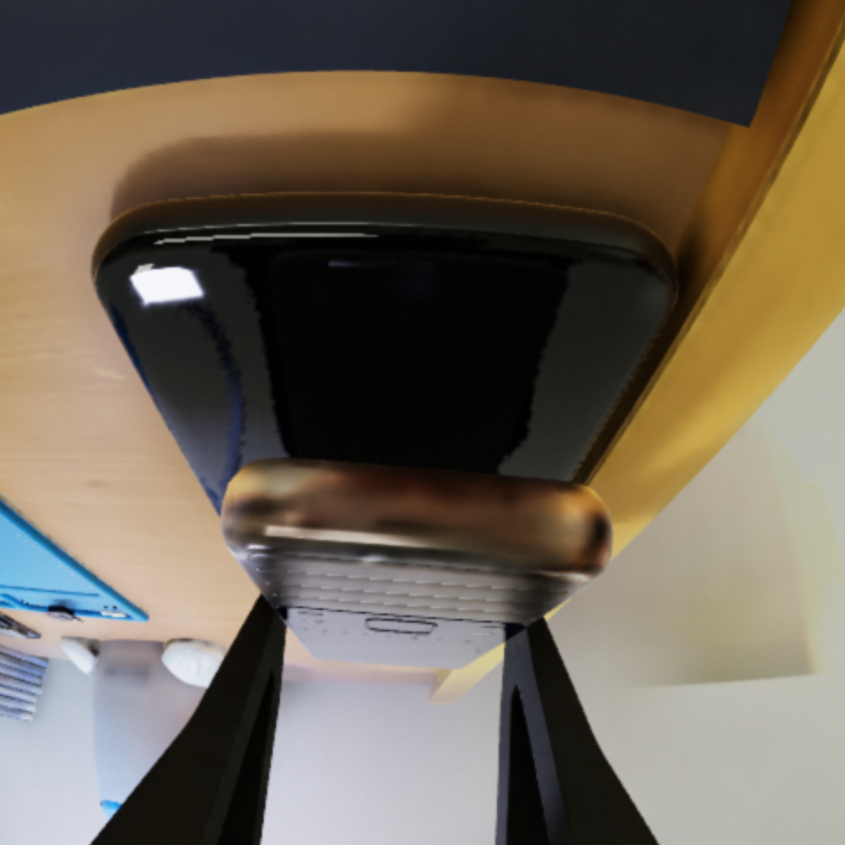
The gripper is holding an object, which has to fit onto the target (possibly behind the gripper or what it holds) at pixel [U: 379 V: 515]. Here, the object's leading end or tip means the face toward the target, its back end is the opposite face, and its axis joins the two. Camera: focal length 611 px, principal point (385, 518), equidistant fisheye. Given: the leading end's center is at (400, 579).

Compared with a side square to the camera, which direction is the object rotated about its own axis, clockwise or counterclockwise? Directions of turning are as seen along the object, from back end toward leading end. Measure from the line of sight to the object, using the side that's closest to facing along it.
Clockwise

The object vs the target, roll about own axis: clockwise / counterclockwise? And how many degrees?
1.1° clockwise

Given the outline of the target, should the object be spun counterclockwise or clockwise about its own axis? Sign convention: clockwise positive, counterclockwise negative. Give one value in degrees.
-1.1

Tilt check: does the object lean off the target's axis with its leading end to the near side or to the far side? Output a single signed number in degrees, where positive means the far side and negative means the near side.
-3.4

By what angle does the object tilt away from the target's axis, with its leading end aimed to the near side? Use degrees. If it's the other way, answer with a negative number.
3.4

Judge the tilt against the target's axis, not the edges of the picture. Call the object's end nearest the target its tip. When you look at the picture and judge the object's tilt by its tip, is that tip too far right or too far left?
The tip is too far right.

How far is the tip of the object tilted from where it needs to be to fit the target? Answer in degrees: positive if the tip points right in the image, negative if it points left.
+2.4°

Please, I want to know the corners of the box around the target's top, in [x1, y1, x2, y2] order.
[63, 248, 705, 609]

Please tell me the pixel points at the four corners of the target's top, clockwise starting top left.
(63, 248), (705, 266), (490, 609), (267, 601)

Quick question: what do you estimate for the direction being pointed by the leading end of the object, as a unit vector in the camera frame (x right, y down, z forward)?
[0.07, -0.94, 0.33]

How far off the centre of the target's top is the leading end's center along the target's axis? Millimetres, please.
13 mm

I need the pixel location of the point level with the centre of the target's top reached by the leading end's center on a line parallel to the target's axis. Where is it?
(402, 516)

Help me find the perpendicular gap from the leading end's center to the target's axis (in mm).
5
